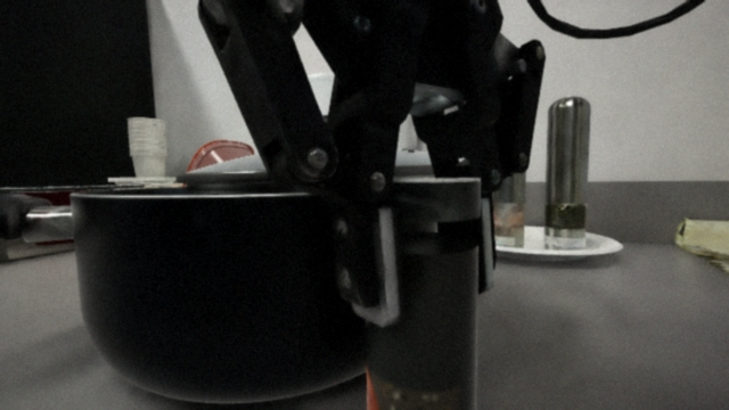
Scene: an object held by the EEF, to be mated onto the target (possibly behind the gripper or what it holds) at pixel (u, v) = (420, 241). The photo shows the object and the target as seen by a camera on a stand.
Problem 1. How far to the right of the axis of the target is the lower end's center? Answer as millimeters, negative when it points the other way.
0
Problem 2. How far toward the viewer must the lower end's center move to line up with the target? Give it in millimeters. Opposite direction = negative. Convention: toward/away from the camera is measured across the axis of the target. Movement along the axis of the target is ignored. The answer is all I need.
0
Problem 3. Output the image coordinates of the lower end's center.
(420, 214)
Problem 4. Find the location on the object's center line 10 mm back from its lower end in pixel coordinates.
(421, 186)
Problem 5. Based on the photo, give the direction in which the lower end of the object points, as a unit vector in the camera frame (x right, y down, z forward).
[0.01, 1.00, 0.08]
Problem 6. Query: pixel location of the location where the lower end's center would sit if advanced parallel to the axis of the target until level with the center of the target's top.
(420, 240)
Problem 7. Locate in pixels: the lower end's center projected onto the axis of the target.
(420, 214)
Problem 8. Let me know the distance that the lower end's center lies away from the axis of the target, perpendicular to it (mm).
1 mm
